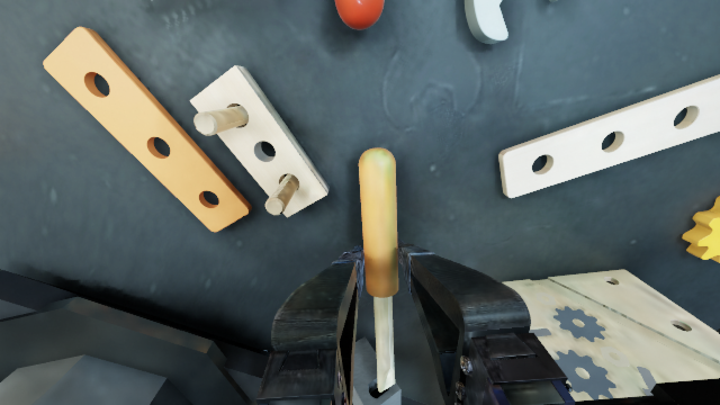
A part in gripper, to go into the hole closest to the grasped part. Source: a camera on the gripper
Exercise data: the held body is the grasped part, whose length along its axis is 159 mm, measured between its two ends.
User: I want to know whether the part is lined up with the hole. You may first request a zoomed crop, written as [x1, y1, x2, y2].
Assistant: [320, 285, 440, 405]
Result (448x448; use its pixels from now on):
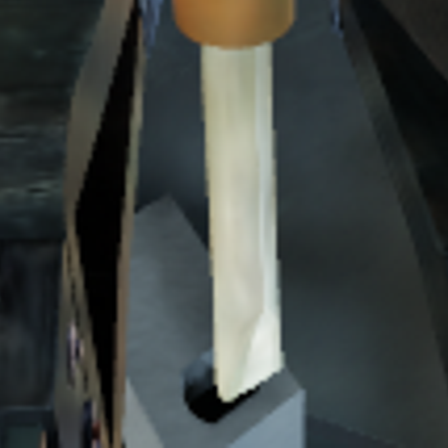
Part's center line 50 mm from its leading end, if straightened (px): (242, 200)
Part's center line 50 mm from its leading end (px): (239, 149)
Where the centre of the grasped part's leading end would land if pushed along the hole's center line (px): (250, 404)
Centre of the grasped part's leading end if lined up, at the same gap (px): (218, 355)

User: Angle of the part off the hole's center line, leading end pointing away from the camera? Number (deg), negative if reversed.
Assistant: -11

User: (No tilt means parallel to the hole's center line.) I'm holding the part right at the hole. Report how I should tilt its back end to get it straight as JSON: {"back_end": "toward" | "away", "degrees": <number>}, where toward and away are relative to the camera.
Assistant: {"back_end": "toward", "degrees": 11}

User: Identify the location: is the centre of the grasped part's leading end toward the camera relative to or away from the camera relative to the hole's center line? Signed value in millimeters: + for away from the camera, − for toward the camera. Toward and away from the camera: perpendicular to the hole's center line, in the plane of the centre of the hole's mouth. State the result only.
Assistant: -4

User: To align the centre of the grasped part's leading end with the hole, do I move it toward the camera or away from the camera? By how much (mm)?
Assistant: Away, 4 mm
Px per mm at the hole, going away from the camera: 5.9
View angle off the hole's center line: 27°

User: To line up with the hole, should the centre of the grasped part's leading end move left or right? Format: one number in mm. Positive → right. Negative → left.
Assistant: -5

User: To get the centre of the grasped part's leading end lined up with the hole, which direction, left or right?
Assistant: Left
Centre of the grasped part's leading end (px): (249, 380)
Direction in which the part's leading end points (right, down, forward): [0.06, 0.97, 0.24]
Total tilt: 11°
